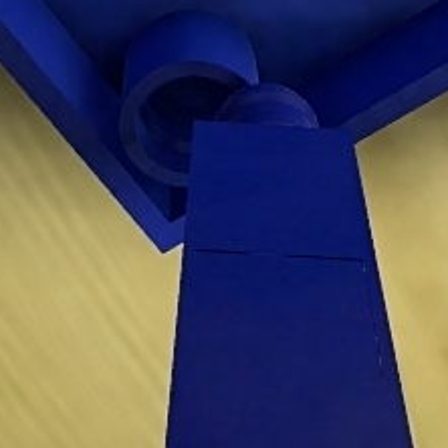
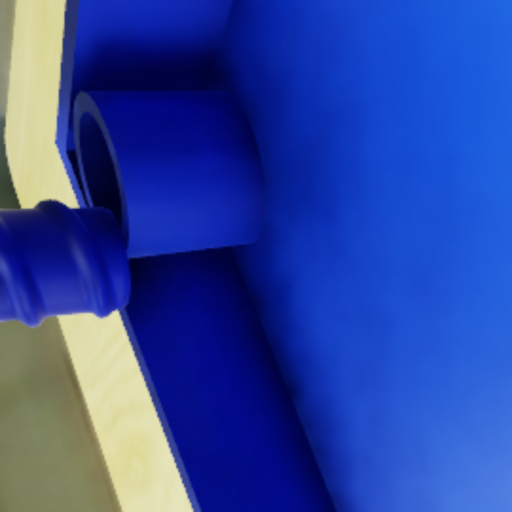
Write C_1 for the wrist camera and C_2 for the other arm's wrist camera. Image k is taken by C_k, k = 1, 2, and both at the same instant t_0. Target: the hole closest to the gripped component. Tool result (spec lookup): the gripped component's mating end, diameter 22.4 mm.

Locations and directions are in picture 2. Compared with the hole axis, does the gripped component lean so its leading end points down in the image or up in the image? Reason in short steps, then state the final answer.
Leading end at (114, 259)
10 mm back along its center line: (55, 262)
If it were straight, that would be at (55, 266)
The difference has a component of 3.7 px up in the image
At about 5.44 px/mm, that's 3.7 / 5.44 = 0.7 mm
Its back end leans asin(0.7 / 10) = 4° that way, so its leading end points down in the image
Answer: down

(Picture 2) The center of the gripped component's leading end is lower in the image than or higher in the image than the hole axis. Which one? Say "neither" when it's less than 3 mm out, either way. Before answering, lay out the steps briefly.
Leading end at (114, 259), hole at (100, 177)
Gap along the axis ≈ 0.8 mm
Pushed straight in, it lands at (119, 258)
Its miss has a component of 83.1 px down in the image
Scale that way ≈ 5.31 px/mm
Offset = 83.1 / 5.31 = 15.6 mm
Answer: lower
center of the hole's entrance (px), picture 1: (192, 125)
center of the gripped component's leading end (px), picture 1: (264, 122)
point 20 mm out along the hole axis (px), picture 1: (194, 180)
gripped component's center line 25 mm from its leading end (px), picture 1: (267, 192)
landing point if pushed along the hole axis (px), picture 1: (264, 120)
